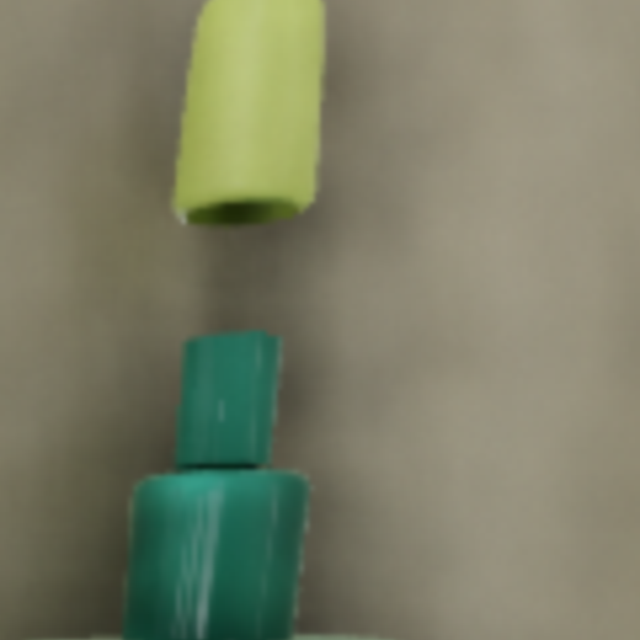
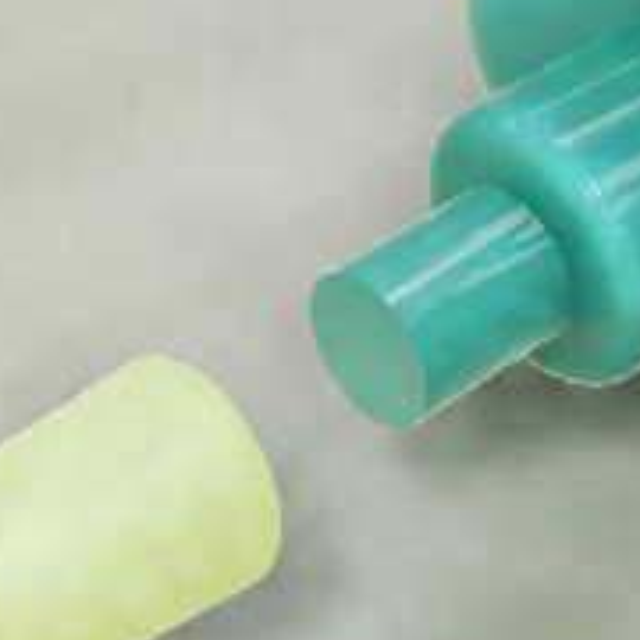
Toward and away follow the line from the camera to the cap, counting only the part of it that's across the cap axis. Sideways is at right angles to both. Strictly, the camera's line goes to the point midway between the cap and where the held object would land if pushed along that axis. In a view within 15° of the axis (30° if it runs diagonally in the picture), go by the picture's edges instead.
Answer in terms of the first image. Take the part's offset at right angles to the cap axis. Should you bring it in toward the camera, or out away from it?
Out away from it
